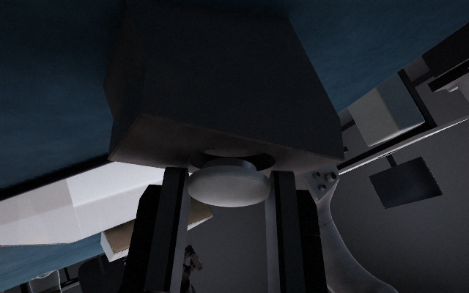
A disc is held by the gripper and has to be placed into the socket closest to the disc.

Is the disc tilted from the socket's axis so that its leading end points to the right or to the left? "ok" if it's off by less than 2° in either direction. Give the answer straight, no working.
ok
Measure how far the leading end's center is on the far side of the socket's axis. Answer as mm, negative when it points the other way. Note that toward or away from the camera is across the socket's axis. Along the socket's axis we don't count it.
+0.4
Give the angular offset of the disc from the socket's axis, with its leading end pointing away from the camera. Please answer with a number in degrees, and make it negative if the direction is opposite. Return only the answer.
+11
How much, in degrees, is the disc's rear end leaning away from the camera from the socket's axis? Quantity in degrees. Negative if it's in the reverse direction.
-11
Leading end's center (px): [229, 170]
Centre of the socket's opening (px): [232, 162]
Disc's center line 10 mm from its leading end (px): [228, 197]
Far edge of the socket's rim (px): [231, 173]
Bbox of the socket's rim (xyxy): [188, 148, 275, 173]
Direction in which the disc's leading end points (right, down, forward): [0.03, -0.86, 0.50]
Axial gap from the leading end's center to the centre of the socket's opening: 2.9 mm
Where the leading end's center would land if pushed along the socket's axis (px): [229, 162]
